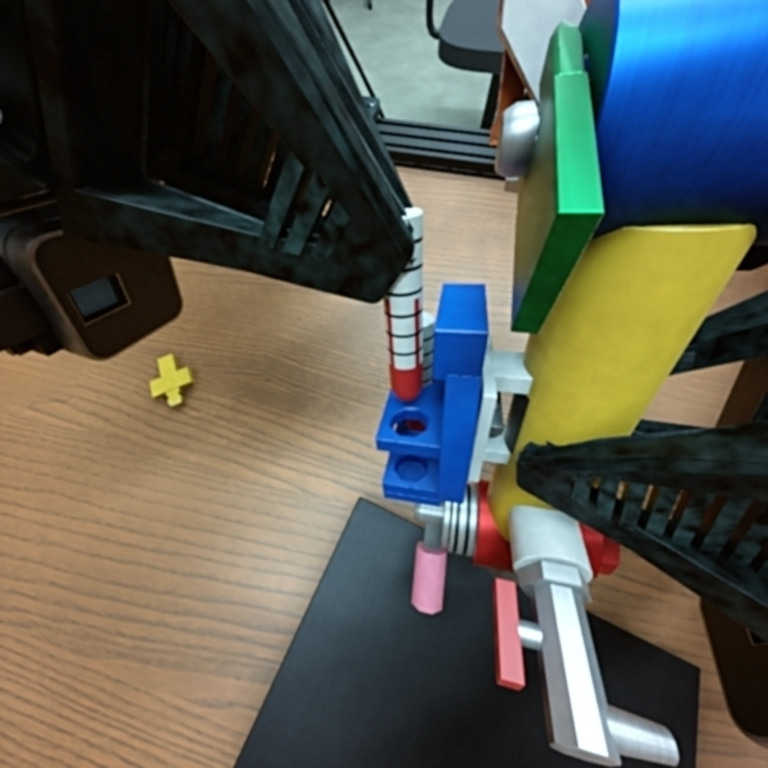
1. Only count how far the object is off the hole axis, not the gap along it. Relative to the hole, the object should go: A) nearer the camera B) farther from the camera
A
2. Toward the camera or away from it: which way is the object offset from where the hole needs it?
Away
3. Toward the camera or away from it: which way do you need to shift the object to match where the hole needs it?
Toward
